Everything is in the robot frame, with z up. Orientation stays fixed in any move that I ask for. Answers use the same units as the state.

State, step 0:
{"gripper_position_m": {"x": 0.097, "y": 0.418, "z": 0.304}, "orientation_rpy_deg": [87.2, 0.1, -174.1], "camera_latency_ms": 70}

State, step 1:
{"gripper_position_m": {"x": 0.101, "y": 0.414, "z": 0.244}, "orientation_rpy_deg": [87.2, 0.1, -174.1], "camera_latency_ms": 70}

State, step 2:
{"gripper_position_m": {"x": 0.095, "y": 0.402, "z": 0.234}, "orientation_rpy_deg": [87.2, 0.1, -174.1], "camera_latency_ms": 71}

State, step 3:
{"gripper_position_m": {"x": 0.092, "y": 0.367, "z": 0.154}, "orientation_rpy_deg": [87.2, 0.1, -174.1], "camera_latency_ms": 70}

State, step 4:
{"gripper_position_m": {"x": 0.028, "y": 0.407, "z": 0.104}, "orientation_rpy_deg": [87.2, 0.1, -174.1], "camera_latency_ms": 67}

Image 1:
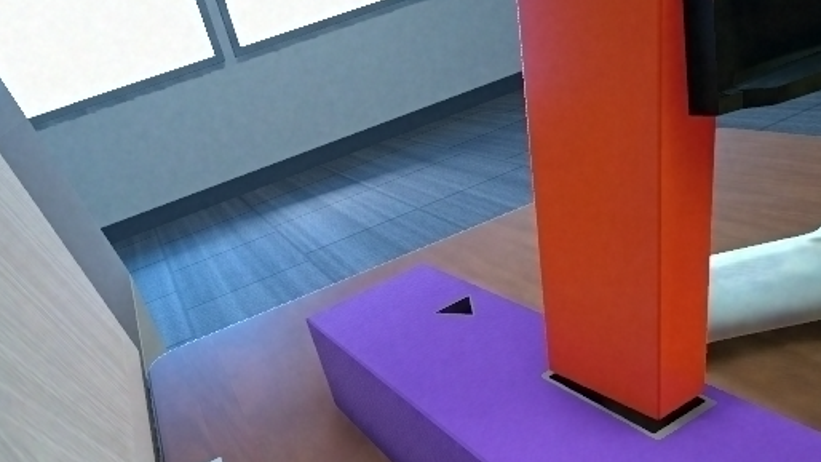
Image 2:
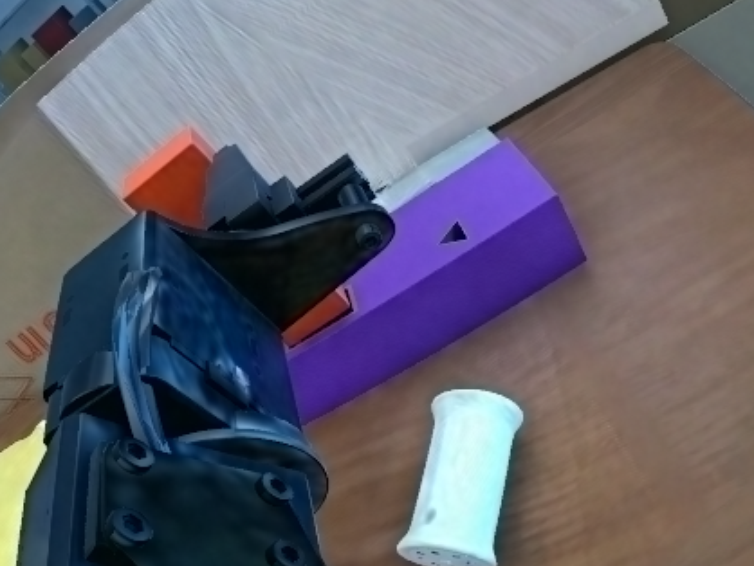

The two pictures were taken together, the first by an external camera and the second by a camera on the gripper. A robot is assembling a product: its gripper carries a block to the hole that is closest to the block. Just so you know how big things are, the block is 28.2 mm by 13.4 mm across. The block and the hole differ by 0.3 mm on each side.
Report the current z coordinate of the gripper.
0.104
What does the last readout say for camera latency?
67 ms
